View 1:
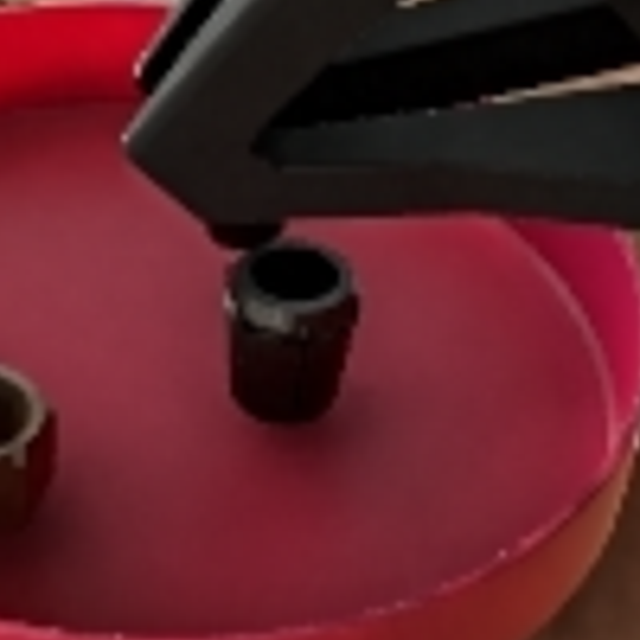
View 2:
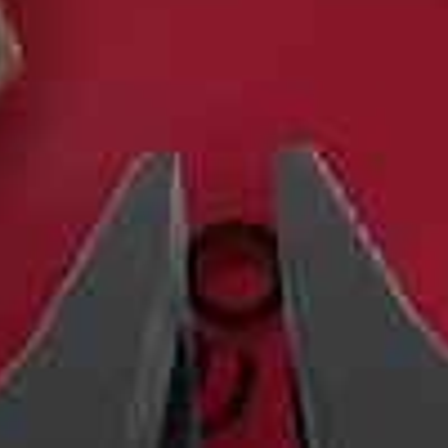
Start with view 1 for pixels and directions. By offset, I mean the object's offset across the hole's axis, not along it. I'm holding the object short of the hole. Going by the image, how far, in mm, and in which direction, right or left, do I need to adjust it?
6.0 mm, right
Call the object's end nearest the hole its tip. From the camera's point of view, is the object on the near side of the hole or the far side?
The far side.
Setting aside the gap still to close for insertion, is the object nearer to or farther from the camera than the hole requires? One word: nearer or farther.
farther
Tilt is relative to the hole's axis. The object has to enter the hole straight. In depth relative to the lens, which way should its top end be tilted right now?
Away from the lens
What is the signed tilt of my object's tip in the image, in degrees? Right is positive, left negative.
12.8°
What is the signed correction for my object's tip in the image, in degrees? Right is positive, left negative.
-12.8°
